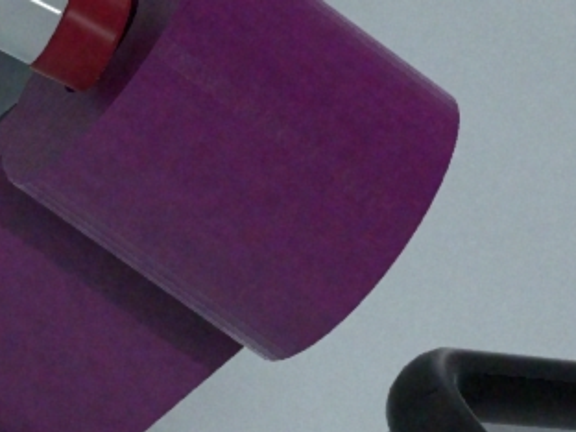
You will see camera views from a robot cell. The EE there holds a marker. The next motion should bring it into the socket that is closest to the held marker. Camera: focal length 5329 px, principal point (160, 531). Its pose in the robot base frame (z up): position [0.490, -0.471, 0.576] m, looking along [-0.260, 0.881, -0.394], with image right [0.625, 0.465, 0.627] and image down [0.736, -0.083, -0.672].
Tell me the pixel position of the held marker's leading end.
(107, 43)
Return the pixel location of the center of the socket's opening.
(101, 43)
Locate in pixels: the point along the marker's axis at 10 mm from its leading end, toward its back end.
(31, 6)
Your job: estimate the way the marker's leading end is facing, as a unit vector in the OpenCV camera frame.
[0.88, 0.41, 0.24]
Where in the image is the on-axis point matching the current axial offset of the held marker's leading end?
(88, 34)
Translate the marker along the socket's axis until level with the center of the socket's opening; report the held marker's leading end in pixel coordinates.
(120, 53)
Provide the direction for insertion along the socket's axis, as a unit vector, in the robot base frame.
[0.79, 0.61, 0.00]
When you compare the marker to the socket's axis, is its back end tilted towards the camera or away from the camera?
away
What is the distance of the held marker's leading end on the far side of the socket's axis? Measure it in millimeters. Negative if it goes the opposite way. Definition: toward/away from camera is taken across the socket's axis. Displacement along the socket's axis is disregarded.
-9
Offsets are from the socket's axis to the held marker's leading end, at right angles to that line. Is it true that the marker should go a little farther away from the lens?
Yes
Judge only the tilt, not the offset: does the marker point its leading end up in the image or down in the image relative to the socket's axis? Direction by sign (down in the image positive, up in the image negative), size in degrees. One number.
-9.5
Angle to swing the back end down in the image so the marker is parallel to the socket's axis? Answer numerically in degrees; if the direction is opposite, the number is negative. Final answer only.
-9.5
